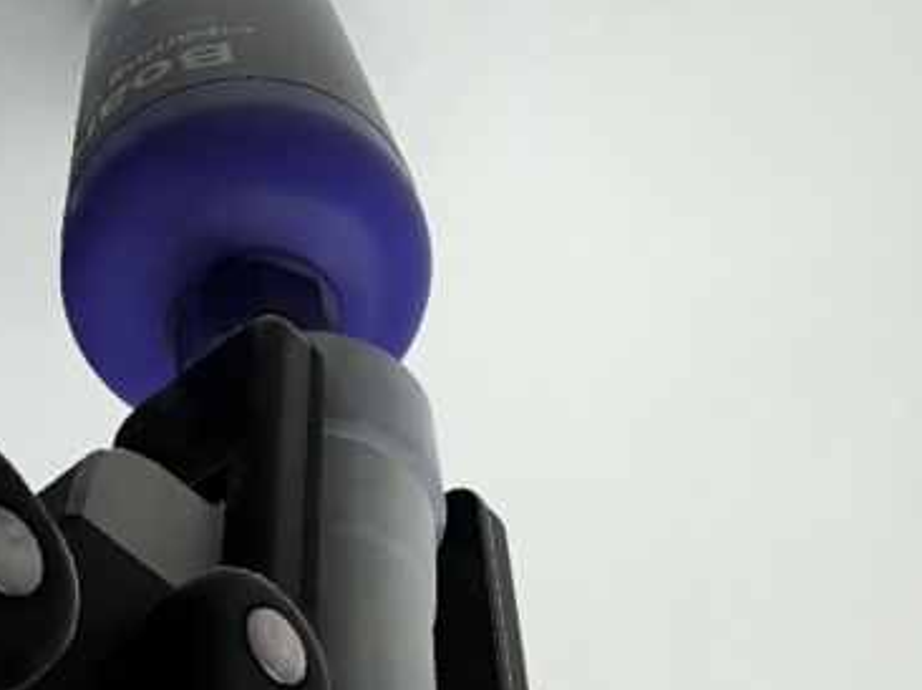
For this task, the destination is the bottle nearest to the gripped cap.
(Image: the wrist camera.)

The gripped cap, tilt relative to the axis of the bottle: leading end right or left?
right
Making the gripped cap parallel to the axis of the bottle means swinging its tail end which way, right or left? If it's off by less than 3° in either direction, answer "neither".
right
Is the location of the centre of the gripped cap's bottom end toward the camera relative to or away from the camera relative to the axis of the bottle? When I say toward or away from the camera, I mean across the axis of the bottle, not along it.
toward
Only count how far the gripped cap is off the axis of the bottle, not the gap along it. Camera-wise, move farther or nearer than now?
Farther
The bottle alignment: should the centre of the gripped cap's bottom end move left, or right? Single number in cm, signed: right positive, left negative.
-0.42
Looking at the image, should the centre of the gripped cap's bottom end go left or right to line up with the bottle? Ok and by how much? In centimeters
0.42 cm left
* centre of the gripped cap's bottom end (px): (312, 432)
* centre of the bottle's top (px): (264, 380)
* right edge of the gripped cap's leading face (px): (434, 419)
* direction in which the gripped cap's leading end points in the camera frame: [-0.02, -0.59, 0.80]
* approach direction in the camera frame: [-0.14, -0.60, 0.79]
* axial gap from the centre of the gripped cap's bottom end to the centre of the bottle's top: 1.55 cm
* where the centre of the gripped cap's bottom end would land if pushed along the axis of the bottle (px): (295, 349)
